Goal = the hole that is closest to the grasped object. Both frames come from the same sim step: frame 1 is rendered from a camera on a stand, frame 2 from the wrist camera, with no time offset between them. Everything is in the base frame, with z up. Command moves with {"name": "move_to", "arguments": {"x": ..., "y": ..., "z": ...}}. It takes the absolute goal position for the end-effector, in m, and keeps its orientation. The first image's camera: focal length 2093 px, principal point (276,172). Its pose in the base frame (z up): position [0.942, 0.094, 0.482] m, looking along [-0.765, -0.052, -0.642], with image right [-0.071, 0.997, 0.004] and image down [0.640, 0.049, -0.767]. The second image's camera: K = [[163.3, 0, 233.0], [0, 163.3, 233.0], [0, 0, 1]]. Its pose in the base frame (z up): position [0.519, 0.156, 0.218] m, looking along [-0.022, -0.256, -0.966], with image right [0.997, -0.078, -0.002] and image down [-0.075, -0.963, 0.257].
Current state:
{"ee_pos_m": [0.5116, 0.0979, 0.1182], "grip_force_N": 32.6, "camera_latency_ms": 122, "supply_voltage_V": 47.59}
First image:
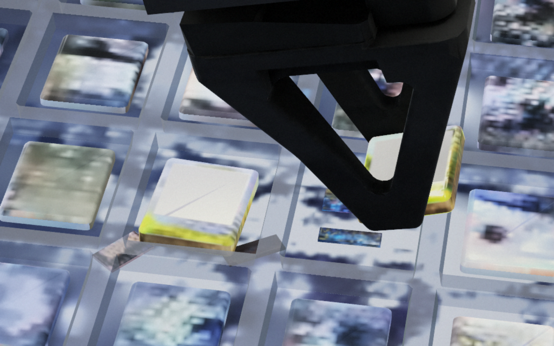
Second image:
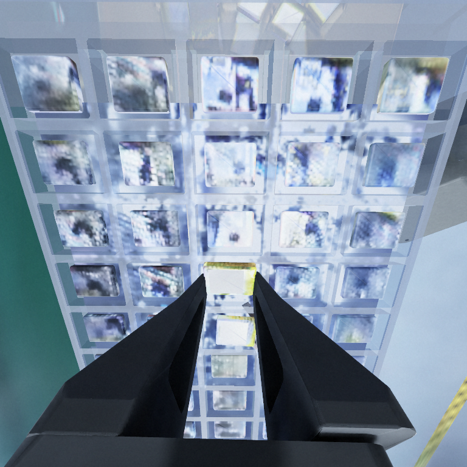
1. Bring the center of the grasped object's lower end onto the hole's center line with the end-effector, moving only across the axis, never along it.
{"name": "move_to", "arguments": {"x": 0.5101, "y": 0.0833, "z": 0.1182}}
